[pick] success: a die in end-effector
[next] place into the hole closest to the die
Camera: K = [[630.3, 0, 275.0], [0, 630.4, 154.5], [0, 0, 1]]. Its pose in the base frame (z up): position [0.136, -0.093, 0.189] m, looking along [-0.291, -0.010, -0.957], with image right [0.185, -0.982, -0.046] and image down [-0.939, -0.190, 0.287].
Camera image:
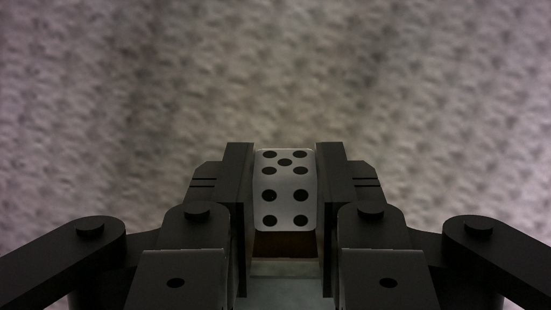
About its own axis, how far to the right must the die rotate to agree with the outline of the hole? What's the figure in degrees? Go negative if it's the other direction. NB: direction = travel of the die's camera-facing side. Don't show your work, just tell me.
-2
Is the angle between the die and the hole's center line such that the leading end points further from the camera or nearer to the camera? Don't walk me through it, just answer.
Further
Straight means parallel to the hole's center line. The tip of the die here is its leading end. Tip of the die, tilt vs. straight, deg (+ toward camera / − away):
-15°
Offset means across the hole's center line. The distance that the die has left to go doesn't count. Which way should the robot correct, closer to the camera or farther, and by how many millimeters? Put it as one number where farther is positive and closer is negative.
+4.3 mm
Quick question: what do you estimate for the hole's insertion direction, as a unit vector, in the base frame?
[-0.98, -0.19, 0.00]
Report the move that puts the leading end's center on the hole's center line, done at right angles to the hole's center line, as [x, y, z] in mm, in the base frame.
[-0.1, 0.4, -4.3]
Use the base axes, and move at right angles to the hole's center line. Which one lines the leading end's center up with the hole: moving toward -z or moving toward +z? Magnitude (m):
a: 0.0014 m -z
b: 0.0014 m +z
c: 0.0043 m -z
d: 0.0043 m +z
c
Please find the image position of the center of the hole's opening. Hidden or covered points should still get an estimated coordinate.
(284, 241)
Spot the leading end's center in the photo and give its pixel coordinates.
(285, 214)
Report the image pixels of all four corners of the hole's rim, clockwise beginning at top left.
(250, 226), (320, 227), (322, 258), (243, 257)
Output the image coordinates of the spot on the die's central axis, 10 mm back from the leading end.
(285, 182)
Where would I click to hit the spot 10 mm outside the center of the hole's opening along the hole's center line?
(284, 206)
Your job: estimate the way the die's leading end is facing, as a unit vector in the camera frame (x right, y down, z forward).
[0.02, 0.85, 0.52]
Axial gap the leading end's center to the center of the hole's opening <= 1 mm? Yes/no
No
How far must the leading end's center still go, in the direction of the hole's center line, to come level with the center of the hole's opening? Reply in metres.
0.0093 m
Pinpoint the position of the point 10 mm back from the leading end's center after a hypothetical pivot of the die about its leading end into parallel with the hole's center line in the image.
(285, 177)
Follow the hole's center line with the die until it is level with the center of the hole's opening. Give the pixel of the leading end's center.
(285, 248)
